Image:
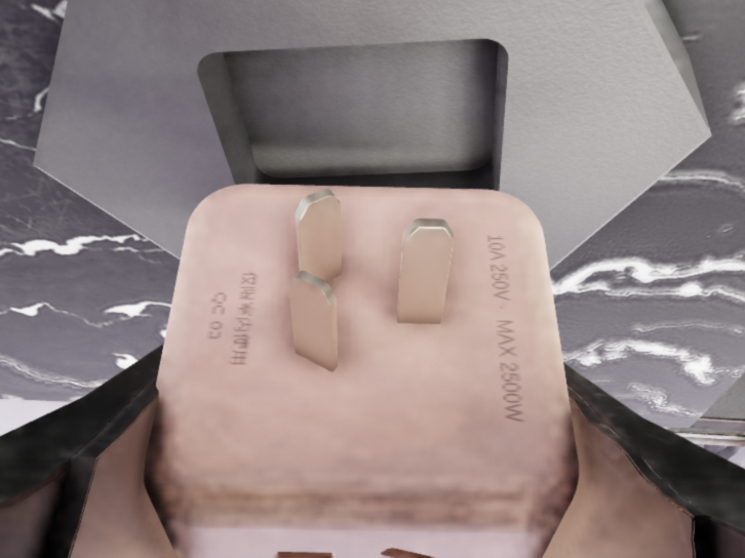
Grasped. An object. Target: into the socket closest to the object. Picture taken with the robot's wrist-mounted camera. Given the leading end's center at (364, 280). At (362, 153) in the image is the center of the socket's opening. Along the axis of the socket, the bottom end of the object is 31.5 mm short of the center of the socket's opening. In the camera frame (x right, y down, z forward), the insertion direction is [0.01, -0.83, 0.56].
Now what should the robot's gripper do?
Tilt the object's rear end 4.6° away from the camera, pivoting on its leading end. Roll it 5.8° counterclockwise, as seen from its rear end. Move the object 1.0 mm left and 0.5 mm toward the camera. Then slide it straight in.
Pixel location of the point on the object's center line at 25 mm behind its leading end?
(362, 395)
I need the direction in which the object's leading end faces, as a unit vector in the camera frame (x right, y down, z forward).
[0.01, -0.78, 0.62]
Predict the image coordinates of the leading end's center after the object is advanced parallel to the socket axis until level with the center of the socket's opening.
(367, 154)
